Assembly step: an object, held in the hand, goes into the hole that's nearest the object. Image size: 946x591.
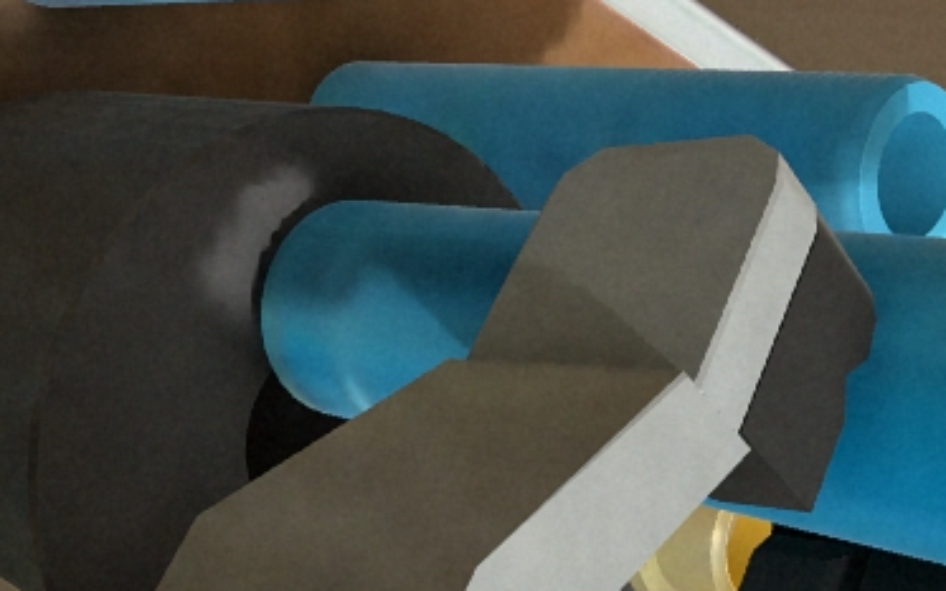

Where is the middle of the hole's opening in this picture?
(338, 433)
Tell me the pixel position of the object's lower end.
(347, 307)
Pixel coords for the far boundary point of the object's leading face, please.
(424, 333)
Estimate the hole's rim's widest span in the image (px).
218
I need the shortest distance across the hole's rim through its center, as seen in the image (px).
171
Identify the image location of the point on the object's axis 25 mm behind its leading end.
(521, 333)
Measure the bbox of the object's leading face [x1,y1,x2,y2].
[258, 200, 428, 412]
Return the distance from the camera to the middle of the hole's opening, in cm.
15.6 cm
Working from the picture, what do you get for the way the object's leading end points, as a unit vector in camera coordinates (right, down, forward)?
[-0.65, -0.08, 0.75]
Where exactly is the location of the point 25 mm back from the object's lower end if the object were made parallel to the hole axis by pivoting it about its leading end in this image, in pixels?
(512, 347)
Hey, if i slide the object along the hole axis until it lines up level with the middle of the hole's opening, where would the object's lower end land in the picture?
(331, 303)
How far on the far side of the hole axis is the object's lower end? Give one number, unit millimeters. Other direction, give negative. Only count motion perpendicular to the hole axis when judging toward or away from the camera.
-6
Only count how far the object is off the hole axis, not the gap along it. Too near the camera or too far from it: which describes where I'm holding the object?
Too near the camera.
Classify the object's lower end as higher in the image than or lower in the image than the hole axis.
Higher
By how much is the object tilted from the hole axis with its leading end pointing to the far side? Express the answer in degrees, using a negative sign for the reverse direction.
-1
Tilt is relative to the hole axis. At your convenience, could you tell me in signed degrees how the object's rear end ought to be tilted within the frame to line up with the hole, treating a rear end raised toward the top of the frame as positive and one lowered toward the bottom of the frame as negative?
-3°
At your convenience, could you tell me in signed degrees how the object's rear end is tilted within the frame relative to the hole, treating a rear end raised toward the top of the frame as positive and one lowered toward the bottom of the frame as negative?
+3°
